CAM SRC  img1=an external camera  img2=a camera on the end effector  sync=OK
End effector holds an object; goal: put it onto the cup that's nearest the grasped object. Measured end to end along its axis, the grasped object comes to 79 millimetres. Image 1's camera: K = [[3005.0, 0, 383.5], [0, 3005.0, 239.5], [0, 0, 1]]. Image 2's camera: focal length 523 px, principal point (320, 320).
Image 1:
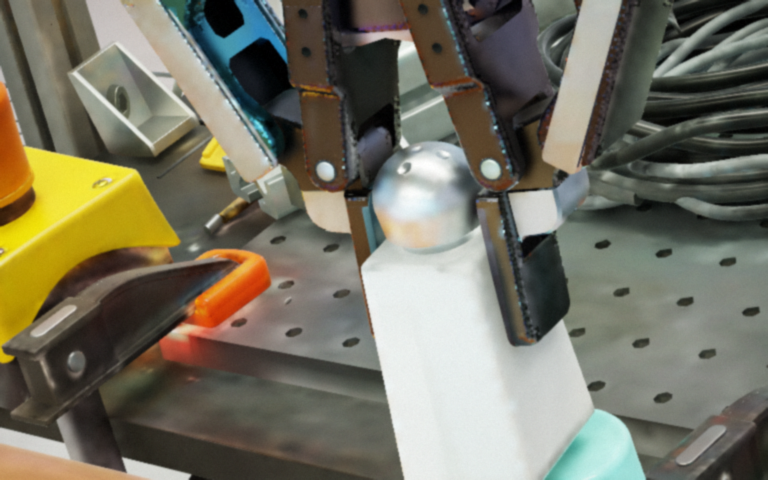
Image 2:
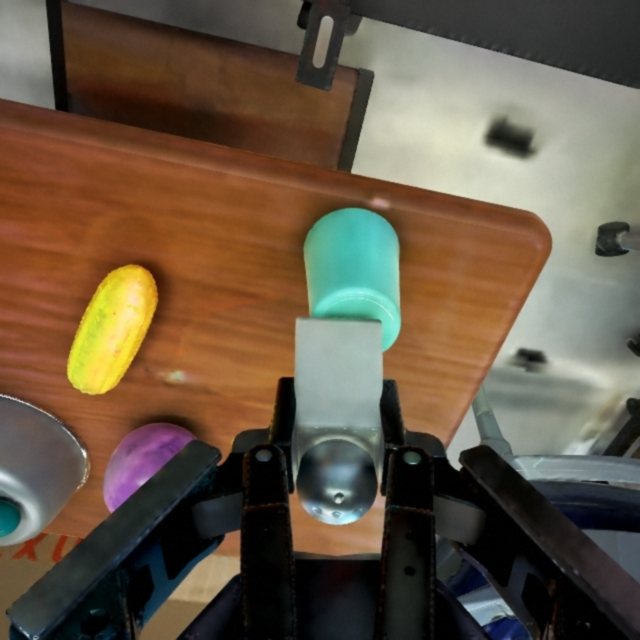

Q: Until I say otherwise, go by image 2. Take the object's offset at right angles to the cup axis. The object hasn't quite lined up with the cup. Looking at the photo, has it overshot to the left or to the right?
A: It has overshot to the left.
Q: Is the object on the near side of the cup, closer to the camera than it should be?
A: No
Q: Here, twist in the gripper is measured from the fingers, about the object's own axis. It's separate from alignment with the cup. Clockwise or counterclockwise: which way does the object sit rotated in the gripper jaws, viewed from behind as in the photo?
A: Clockwise
